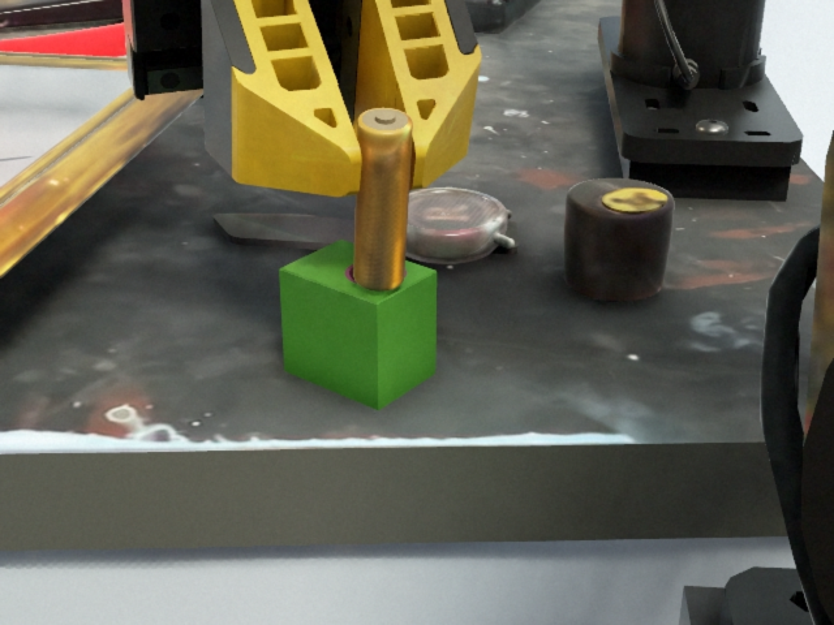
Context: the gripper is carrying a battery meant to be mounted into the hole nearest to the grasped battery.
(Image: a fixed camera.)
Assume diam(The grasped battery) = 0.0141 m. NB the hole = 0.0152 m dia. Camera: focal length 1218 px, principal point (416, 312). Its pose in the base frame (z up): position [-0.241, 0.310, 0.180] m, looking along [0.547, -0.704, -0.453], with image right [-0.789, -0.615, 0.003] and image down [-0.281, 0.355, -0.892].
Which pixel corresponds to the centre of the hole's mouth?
(375, 272)

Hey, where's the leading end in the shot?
(378, 277)

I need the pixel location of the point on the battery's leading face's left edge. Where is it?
(353, 277)

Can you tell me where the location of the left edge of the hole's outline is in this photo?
(348, 273)

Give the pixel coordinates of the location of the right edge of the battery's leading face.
(404, 278)

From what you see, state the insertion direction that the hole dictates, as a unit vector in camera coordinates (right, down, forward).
[0.00, 0.89, 0.45]

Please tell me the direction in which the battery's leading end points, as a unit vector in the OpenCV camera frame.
[-0.05, 0.80, 0.60]

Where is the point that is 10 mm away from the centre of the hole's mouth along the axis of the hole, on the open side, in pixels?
(375, 240)

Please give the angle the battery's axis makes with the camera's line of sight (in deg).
55°

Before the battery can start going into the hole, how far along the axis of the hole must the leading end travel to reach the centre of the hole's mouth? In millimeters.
2 mm

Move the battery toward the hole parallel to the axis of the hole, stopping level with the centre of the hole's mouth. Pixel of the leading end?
(379, 284)

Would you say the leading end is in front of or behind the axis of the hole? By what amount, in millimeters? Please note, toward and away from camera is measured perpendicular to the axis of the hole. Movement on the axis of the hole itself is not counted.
In front, 8 mm

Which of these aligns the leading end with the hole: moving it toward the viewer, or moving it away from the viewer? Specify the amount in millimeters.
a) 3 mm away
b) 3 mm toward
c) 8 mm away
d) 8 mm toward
c

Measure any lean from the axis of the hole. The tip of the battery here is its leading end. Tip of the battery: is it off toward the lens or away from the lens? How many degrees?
Away from the lens, 10°

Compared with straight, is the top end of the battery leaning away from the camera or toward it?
Toward

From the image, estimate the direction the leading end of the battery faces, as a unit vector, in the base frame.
[0.14, -0.10, -0.98]

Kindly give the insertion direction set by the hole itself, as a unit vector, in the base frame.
[0.00, 0.00, -1.00]

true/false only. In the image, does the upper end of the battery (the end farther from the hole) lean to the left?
false

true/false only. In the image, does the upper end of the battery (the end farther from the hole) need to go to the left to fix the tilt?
true

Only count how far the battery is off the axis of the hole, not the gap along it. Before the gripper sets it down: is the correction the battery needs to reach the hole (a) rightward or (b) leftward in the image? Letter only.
b

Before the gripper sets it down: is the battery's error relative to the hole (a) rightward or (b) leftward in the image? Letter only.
a

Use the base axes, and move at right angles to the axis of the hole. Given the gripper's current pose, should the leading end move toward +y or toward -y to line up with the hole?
-y
